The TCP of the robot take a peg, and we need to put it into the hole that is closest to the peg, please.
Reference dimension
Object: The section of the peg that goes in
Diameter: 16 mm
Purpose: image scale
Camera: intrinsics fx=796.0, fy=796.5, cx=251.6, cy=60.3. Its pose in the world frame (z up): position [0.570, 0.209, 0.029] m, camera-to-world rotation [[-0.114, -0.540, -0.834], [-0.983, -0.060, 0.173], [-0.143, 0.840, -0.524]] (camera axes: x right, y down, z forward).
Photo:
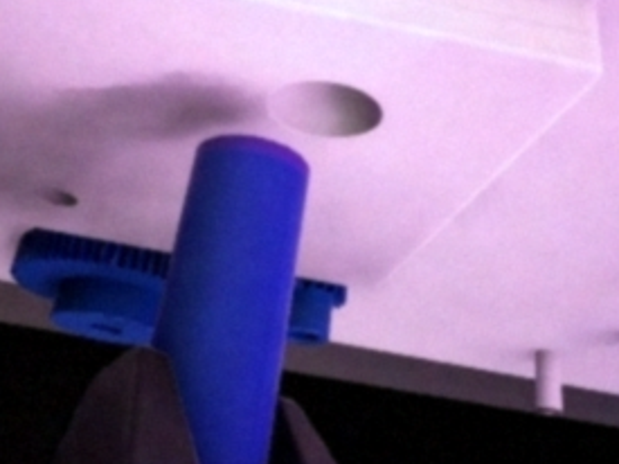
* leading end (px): [253, 159]
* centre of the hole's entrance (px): [324, 111]
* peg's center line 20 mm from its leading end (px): [225, 304]
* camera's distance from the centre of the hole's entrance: 11.8 cm
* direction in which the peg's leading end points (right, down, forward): [0.18, -0.84, 0.52]
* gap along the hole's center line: 10.9 mm
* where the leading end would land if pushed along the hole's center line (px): [264, 91]
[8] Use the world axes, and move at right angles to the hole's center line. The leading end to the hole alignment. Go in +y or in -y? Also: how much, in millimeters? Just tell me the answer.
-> 8.6 mm -y
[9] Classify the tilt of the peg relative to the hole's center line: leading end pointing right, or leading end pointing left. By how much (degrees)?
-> 2° right
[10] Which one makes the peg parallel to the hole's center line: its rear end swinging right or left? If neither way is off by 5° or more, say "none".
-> none
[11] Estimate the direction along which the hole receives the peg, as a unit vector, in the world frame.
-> [0.00, 0.00, -1.00]
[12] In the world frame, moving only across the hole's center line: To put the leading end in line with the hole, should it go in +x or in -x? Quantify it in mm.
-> 4.7 mm -x
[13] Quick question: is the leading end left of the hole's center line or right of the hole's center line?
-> left
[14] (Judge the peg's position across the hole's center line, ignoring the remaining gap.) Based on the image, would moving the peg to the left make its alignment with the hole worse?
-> Yes
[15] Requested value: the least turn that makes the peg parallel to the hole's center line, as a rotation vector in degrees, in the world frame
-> [2, 0, 0]
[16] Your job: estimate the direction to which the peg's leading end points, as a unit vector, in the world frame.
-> [0.00, -0.03, -1.00]
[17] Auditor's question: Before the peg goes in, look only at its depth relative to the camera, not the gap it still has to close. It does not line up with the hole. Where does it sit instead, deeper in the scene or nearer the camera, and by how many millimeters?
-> Nearer the camera, 3.5 mm
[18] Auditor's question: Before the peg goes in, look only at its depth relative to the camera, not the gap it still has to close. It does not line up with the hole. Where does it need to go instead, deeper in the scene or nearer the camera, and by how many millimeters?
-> Deeper in the scene, 3.5 mm
